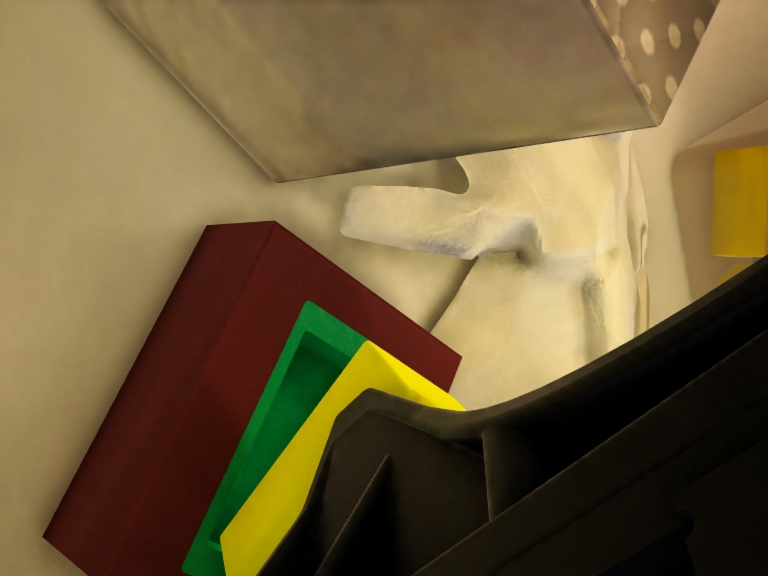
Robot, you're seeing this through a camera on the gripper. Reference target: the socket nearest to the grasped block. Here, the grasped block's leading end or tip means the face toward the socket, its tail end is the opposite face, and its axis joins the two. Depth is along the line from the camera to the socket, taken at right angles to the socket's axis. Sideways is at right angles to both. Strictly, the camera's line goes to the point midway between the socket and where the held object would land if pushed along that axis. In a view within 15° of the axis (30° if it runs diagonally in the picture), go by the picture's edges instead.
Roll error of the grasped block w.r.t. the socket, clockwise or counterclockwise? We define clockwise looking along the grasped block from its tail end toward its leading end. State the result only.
clockwise
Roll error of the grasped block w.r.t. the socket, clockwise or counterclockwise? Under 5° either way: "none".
none
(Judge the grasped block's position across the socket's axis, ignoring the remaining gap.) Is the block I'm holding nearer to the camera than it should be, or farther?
It's nearer than it should be.
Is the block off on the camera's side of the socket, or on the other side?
the camera's side
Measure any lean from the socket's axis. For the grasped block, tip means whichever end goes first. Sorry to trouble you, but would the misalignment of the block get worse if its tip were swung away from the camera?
Yes
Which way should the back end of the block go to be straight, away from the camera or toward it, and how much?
Away from the camera, 16.8 degrees.
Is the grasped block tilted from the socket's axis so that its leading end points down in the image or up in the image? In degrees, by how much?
up, 21.2°
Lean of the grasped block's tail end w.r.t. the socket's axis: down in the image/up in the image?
down
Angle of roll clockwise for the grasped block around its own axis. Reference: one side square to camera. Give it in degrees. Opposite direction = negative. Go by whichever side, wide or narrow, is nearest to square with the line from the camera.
-28.8
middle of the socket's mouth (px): [300, 454]
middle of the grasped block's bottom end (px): [339, 465]
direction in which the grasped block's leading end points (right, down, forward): [-0.29, -0.26, 0.92]
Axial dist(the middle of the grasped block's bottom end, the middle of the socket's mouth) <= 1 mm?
no
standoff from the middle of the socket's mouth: 24.4 mm
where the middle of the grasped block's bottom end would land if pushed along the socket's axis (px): [283, 447]
